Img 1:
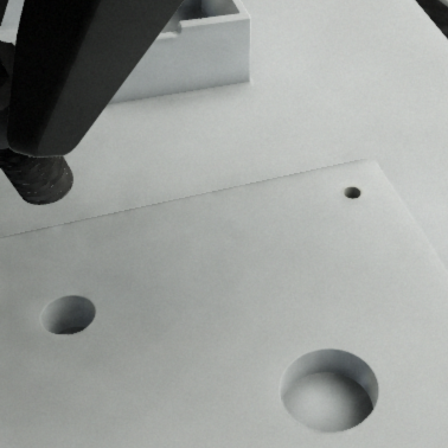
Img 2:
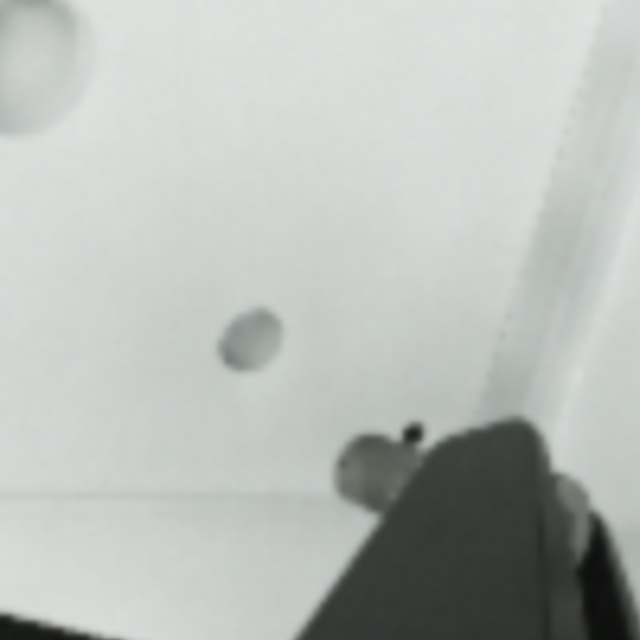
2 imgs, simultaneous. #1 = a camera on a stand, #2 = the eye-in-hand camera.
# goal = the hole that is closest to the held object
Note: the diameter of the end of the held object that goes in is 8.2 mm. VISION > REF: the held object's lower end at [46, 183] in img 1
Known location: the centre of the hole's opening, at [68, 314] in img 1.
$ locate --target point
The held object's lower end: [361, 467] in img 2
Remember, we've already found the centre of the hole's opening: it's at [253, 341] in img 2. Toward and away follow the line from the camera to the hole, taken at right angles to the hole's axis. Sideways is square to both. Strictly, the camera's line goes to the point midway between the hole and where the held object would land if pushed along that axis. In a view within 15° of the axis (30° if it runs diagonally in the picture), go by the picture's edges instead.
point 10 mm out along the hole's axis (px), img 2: [285, 377]
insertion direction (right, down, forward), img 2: [-0.50, -0.38, 0.77]
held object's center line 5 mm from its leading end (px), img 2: [392, 479]
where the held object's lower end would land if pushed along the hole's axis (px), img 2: [246, 344]
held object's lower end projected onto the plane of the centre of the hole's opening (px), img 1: [72, 311]
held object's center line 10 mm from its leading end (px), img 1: [25, 150]
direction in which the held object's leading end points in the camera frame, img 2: [-0.71, -0.16, 0.68]
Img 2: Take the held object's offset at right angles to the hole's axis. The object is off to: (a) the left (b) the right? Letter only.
a
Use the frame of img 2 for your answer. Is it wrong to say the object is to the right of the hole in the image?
Yes
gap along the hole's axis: 32 mm
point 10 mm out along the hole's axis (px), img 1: [60, 277]
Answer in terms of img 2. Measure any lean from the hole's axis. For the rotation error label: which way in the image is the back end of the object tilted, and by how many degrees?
Right, 18.3°
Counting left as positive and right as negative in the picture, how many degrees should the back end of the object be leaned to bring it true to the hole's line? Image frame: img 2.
18.3°
